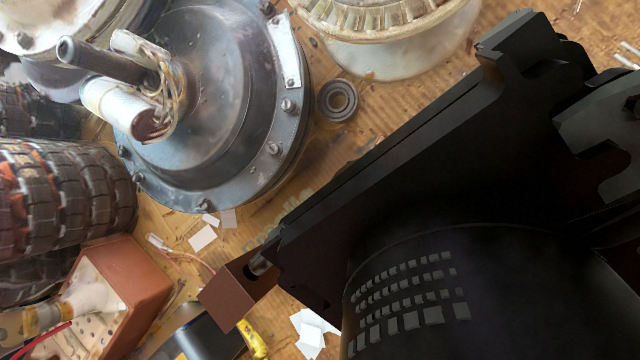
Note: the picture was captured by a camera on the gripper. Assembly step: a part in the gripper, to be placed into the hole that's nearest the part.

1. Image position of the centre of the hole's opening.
(251, 272)
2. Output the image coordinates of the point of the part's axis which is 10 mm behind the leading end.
(262, 261)
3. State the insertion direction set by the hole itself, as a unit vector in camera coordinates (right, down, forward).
[-0.64, 0.72, 0.26]
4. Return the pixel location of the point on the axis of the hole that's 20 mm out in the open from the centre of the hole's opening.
(266, 255)
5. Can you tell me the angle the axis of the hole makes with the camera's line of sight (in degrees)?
51.6 degrees
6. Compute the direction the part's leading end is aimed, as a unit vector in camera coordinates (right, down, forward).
[-0.69, 0.67, 0.26]
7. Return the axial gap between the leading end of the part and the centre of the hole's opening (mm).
4 mm
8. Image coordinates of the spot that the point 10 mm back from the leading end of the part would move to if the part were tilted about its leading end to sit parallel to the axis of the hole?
(262, 260)
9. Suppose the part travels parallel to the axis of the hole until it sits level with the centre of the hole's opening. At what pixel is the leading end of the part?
(251, 272)
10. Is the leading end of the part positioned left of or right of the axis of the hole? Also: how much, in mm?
0 mm
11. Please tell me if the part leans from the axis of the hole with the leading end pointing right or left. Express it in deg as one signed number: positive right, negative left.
-3.8
